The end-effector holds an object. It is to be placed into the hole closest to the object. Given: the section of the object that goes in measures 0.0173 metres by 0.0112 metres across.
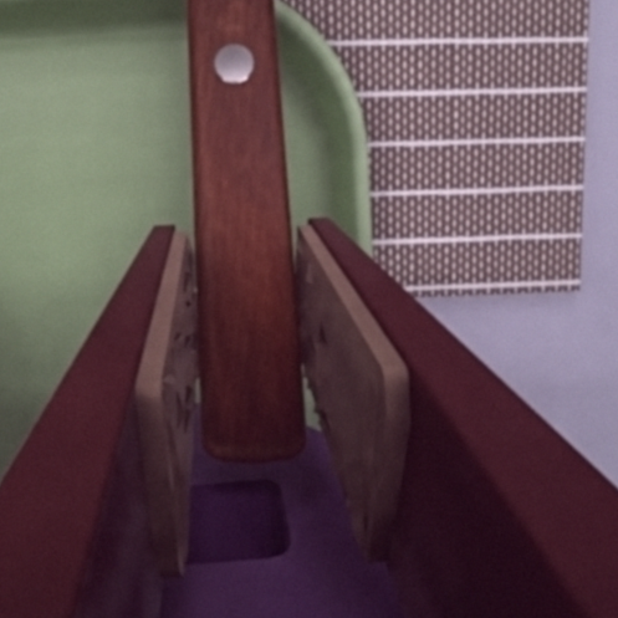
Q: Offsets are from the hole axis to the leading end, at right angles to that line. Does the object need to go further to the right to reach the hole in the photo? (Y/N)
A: N
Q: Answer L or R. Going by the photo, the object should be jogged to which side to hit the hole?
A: L
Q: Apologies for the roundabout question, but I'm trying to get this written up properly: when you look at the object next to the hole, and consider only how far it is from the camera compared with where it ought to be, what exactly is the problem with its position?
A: It's too far from the camera
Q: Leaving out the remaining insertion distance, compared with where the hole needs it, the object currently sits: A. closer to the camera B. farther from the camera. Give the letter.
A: B
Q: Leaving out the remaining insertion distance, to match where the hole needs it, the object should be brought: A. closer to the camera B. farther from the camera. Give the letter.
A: A
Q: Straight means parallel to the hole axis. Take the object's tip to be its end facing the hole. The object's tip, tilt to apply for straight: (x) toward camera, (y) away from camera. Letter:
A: y
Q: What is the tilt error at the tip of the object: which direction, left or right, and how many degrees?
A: Left, 2°
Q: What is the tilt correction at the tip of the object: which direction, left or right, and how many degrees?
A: Right, 2°
